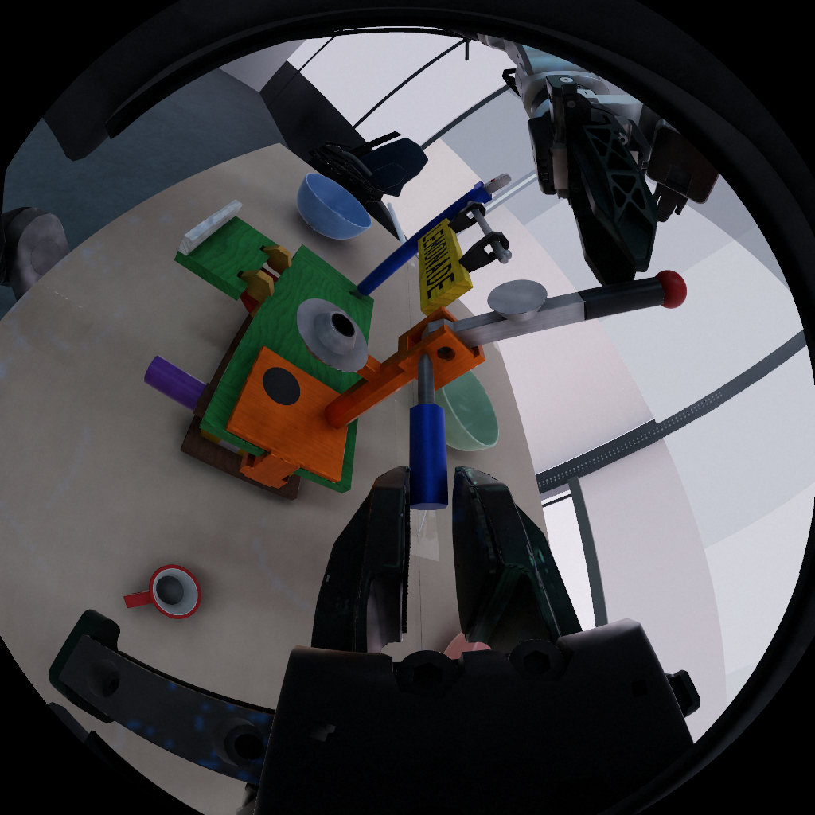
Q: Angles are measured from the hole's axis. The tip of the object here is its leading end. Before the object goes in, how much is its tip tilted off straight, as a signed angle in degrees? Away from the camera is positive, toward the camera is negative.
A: -10°
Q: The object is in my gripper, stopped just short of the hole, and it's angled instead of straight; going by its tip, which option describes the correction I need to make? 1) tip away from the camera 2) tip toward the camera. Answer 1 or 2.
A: 1
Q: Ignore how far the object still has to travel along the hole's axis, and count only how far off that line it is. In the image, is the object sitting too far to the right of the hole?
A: No
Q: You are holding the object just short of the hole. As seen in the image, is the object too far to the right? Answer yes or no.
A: No
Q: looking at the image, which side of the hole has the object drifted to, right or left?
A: left
